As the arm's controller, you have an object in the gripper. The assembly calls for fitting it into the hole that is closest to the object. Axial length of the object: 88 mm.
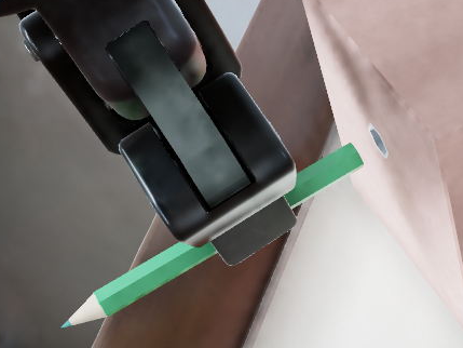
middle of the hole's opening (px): (378, 141)
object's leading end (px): (357, 154)
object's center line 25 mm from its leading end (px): (275, 202)
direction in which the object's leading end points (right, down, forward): [0.86, -0.50, 0.11]
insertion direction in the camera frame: [0.86, -0.46, 0.20]
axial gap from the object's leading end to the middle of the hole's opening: 6 mm
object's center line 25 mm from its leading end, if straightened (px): (274, 199)
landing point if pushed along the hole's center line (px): (377, 143)

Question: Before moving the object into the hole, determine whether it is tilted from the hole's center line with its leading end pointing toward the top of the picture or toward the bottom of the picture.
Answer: up

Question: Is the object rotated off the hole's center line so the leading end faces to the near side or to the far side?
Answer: near side

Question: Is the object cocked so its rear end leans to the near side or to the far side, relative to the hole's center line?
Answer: far side
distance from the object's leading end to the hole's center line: 2 mm
